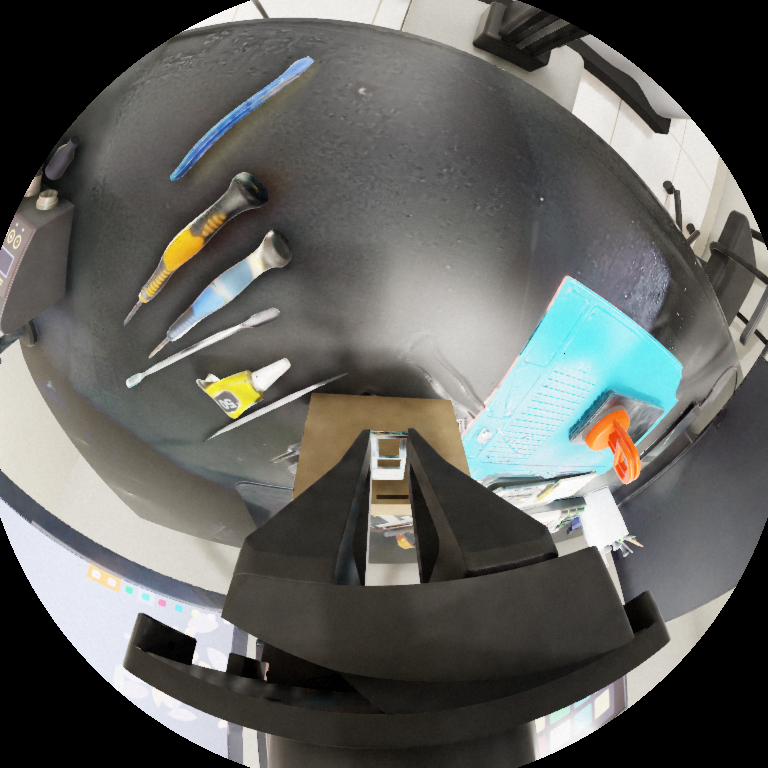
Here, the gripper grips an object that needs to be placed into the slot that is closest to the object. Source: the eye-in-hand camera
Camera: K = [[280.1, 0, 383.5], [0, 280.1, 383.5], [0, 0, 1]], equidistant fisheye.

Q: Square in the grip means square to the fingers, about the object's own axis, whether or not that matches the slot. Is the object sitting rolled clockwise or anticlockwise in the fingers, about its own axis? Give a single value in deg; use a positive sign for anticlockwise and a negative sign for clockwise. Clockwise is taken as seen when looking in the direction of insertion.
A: -1
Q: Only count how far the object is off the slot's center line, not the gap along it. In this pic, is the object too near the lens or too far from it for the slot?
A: Too far
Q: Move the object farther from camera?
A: No
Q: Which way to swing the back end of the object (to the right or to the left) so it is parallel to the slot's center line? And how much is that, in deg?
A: 4° right
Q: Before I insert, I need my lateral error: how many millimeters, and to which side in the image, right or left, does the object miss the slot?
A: 5 mm, left
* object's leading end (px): [387, 479]
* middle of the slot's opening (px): [392, 497]
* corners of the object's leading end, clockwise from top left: [371, 477], [402, 478], [402, 480], [371, 479]
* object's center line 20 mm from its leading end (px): [388, 457]
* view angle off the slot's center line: 26°
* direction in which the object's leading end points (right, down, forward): [-0.03, 0.76, 0.65]
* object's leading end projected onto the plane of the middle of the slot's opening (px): [384, 489]
